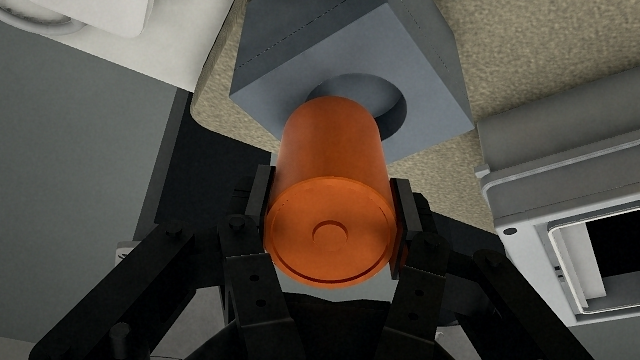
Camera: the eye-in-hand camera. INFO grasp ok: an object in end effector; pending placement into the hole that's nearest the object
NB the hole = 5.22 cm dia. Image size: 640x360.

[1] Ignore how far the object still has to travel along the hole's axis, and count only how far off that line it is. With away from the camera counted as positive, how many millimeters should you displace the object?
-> -2.9 mm

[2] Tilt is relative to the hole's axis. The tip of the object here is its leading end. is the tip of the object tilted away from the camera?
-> yes

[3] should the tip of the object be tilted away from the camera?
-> no

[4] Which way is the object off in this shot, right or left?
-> It's off to the left.
